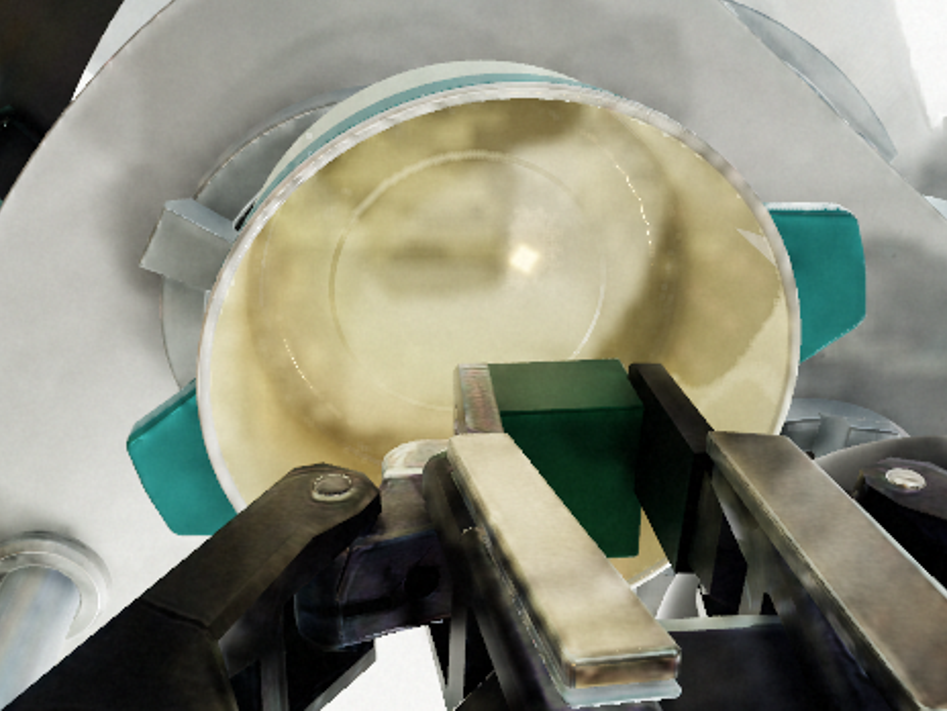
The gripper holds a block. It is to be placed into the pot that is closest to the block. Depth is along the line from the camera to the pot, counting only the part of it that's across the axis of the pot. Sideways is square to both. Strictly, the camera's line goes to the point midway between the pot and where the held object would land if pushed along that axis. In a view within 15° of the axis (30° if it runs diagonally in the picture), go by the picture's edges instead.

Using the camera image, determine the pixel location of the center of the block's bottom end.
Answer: (545, 431)
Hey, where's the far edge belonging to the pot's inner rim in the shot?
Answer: (590, 601)
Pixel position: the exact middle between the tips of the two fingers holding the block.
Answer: (554, 410)
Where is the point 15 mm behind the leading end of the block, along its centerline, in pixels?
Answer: (557, 468)
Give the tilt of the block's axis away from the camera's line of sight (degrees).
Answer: 30
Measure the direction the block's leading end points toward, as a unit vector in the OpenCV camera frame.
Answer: [-0.05, -0.36, 0.93]
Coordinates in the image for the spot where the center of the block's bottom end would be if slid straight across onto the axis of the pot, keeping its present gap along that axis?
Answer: (511, 401)
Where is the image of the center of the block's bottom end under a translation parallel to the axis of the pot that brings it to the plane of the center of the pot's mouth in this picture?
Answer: (542, 424)
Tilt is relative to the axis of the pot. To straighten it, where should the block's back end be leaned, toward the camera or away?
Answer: It should be leaned away from the camera.
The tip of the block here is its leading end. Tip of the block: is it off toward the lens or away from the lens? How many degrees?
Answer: Away from the lens, 4°
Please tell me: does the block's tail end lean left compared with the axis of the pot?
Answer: yes
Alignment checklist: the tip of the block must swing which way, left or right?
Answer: left
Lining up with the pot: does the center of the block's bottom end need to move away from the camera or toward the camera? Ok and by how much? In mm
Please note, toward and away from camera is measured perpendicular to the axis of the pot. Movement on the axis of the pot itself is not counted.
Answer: 9.7 mm toward
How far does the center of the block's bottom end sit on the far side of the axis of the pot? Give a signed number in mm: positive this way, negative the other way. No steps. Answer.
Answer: 9.7
